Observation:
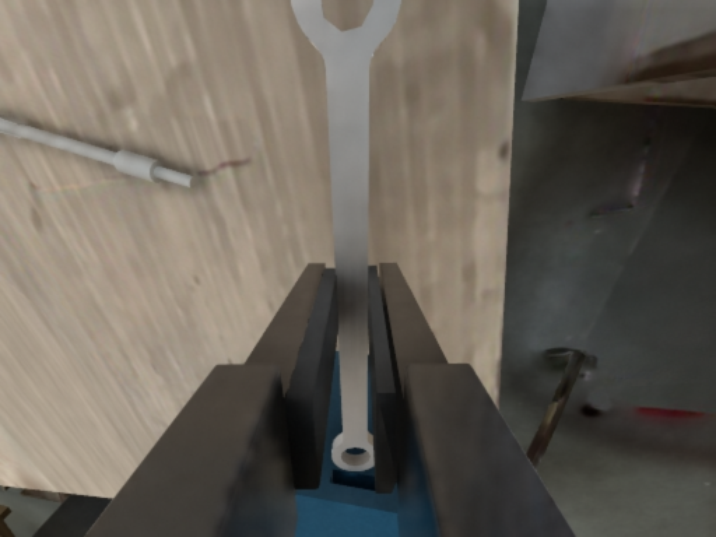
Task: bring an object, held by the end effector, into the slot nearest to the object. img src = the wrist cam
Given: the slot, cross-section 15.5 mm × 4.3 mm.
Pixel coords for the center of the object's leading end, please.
[355, 465]

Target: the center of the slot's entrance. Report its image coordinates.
[354, 480]

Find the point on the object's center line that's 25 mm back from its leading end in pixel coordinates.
[354, 412]

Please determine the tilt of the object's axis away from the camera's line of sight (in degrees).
32

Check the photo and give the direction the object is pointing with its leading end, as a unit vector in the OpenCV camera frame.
[0.01, 0.90, 0.44]

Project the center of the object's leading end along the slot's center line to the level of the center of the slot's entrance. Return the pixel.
[355, 471]

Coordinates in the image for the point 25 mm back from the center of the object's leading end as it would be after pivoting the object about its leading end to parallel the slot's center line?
[356, 411]

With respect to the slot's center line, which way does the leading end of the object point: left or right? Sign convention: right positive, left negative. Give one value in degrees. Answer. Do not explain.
1

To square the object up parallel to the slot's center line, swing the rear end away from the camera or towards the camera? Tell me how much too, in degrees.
1 degree away

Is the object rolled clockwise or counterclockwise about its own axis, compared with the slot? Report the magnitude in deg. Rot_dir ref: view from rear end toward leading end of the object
9 degrees counterclockwise

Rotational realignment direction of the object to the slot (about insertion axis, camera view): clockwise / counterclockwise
clockwise

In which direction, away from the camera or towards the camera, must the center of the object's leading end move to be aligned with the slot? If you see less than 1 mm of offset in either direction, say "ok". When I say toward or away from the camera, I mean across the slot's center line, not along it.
Towards

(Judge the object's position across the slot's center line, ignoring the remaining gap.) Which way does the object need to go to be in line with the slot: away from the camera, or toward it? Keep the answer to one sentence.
It needs to go toward the camera.

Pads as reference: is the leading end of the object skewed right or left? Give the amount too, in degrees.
0 degrees
